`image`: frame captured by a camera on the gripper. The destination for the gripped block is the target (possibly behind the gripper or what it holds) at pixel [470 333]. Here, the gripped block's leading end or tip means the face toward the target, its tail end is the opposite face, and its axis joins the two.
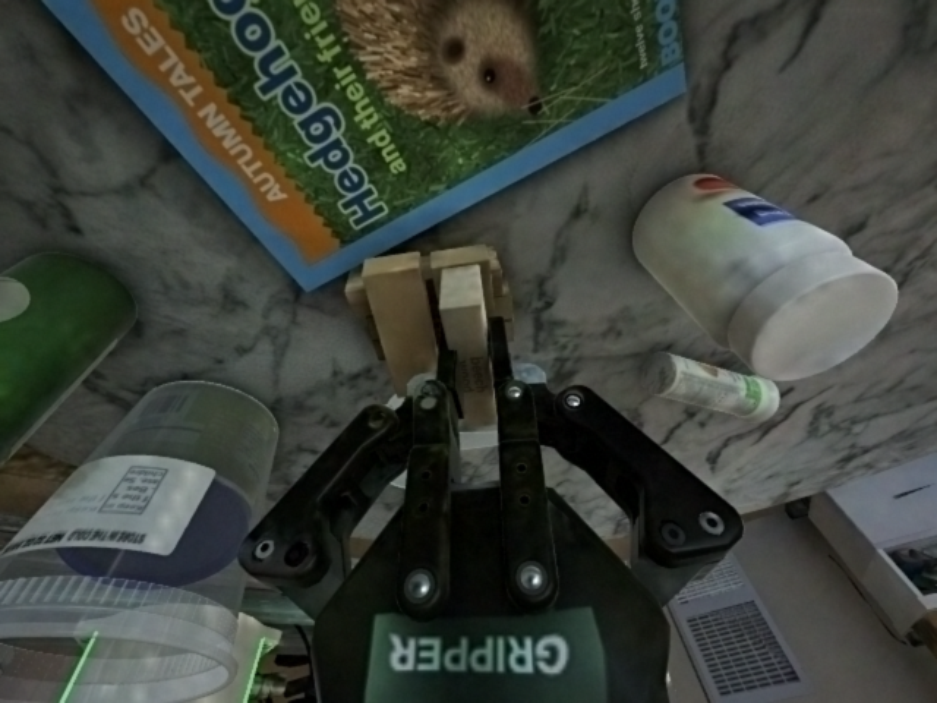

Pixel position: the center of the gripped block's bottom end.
(472, 334)

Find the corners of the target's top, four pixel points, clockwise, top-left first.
(429, 267), (490, 257), (503, 384), (456, 392)

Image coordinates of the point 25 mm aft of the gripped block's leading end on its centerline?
(472, 375)

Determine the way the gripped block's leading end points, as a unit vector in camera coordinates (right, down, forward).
[0.00, -0.71, 0.71]

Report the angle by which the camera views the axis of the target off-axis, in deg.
37.5°

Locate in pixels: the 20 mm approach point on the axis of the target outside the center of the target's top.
(475, 361)

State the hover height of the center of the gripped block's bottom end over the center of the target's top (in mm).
7 mm

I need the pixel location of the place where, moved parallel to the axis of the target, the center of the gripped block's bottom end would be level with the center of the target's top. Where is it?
(470, 326)

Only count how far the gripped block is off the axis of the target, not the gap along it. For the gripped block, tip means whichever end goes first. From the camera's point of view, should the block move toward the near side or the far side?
Toward the far side.

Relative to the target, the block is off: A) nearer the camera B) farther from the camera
A

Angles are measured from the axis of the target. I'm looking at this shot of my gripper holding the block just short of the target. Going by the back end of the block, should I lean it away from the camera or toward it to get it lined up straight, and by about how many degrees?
Toward the camera, 4.5°

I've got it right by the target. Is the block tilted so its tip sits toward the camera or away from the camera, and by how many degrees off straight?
Tip toward the camera, 4.5°

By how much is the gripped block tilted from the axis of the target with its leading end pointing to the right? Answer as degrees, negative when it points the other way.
6.6
